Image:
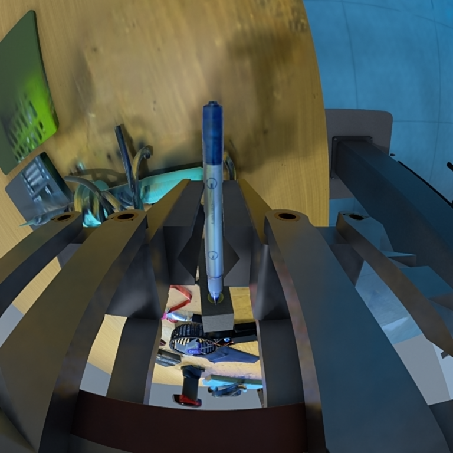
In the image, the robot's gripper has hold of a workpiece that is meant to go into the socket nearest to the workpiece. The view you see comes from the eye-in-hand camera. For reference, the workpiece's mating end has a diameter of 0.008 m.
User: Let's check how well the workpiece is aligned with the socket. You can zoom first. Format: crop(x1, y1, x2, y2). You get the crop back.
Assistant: crop(160, 250, 260, 350)
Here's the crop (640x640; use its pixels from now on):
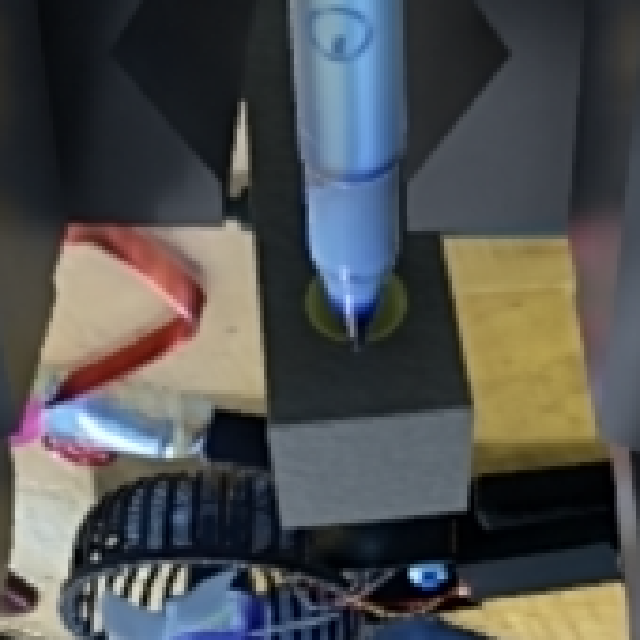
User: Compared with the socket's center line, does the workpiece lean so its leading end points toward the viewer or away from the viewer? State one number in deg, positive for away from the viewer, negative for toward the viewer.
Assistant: -10
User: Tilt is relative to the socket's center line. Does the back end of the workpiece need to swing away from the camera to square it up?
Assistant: No
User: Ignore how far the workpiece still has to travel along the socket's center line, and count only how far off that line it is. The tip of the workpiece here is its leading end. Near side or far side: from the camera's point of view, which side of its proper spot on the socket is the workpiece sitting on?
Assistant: Near side
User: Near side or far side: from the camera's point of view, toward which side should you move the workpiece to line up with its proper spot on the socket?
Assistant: Far side
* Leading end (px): x=357, y=349
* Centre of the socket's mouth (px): x=356, y=301
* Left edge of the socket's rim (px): x=310, y=302
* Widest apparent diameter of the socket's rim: 91 px
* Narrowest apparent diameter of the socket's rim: 74 px
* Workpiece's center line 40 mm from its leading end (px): x=350, y=51
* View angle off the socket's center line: 34°
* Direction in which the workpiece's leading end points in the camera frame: [-0.01, 0.89, 0.46]
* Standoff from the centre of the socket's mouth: 0.1 mm
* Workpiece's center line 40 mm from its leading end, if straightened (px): x=350, y=104
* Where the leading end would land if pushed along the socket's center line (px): x=357, y=350
